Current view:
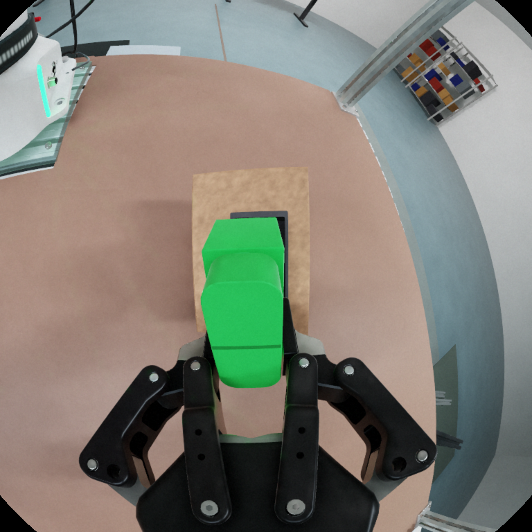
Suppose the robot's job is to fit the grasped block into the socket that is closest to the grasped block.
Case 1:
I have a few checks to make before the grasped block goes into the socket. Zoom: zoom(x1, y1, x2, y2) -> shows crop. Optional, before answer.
zoom(170, 220, 380, 430)
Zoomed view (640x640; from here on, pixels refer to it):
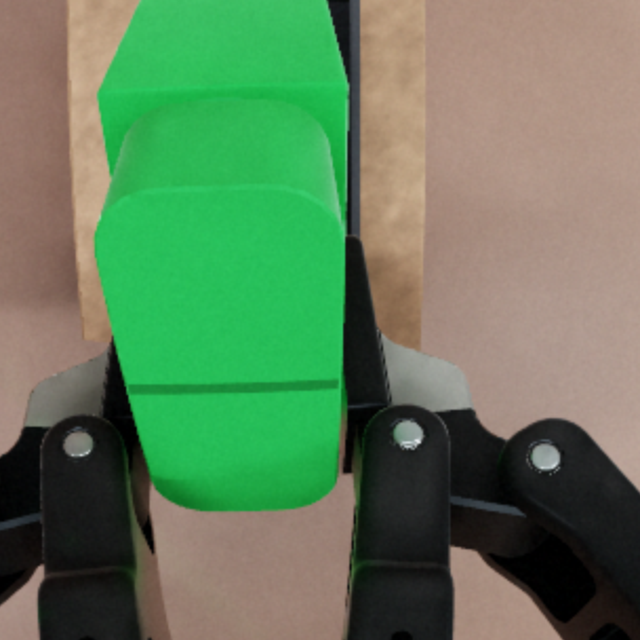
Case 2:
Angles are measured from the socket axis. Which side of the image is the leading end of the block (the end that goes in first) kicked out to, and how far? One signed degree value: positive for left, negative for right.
10°
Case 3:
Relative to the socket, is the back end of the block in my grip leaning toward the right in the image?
Yes
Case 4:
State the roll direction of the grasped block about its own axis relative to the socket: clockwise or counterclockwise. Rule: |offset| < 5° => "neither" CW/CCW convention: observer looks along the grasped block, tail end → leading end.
neither
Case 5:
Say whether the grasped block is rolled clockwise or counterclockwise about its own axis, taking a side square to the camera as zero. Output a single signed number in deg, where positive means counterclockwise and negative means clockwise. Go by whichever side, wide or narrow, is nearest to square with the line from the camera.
5
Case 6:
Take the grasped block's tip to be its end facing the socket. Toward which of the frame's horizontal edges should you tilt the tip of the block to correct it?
Toward the bottom edge
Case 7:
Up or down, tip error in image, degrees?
Up 24°
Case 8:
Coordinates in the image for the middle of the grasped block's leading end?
x=241, y=156
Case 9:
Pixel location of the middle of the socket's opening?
x=271, y=139
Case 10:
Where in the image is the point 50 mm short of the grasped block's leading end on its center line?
x=234, y=351
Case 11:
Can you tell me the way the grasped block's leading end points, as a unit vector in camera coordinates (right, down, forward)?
[-0.04, -0.49, 0.87]
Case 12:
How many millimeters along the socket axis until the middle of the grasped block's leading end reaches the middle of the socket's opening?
Unclear when looking along the axis: probably 24 to 42 mm. A side view would help.
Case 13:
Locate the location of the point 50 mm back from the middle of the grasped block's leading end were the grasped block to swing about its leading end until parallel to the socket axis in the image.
x=153, y=206
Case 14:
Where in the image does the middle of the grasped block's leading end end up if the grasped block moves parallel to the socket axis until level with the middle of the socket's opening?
x=271, y=139
